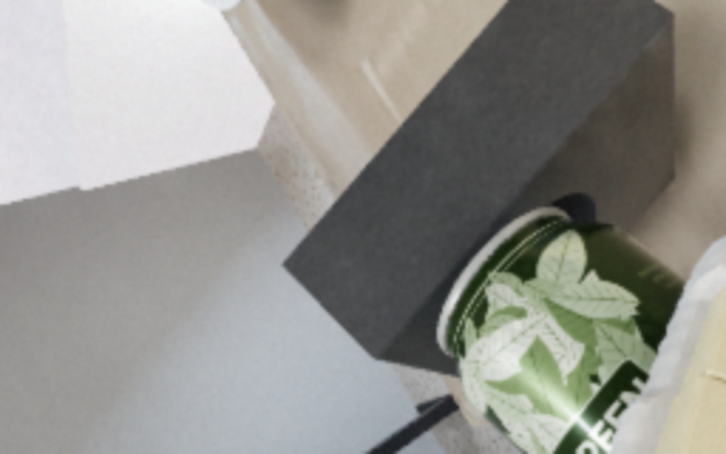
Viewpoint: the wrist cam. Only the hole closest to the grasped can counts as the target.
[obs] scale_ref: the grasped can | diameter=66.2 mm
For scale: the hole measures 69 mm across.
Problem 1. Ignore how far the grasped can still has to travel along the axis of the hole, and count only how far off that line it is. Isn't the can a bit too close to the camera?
Yes
